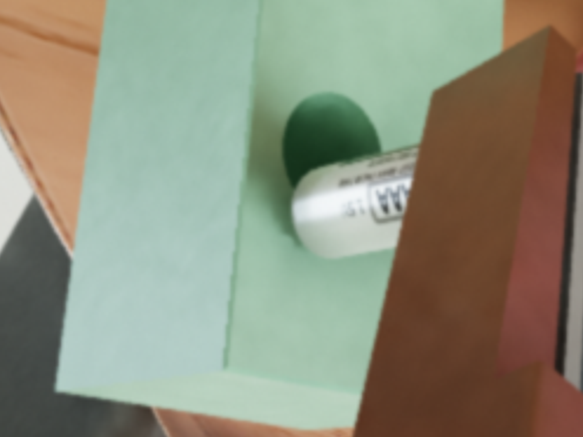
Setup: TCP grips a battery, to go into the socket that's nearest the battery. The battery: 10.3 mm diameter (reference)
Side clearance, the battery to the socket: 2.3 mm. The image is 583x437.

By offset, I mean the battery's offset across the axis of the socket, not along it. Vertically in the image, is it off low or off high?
Low
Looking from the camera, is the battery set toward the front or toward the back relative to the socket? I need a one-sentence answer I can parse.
It is set toward the front.
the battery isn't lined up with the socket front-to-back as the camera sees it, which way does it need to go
back, away from the camera
